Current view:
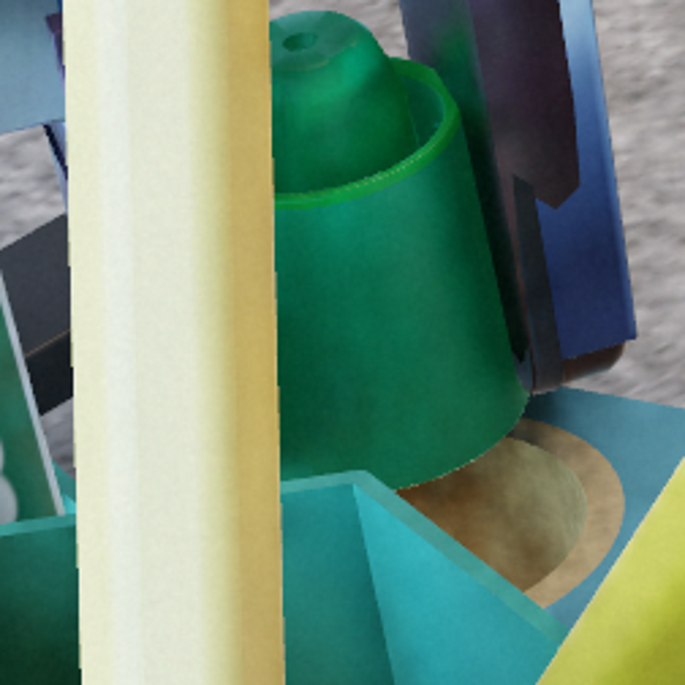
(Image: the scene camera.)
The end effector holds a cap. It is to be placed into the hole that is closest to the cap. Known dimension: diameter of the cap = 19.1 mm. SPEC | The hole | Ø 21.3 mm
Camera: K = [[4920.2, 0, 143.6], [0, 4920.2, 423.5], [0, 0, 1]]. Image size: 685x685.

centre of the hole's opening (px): (415, 529)
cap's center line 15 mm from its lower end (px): (336, 207)
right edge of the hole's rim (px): (585, 494)
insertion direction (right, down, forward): [0.20, 0.83, 0.52]
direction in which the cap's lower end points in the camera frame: [0.20, 0.82, 0.53]
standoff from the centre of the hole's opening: 0.30 cm
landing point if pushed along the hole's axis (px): (388, 449)
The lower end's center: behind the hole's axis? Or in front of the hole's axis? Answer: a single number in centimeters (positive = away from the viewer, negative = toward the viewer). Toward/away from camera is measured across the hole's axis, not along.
0.96
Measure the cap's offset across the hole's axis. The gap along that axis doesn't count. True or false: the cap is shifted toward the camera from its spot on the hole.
False
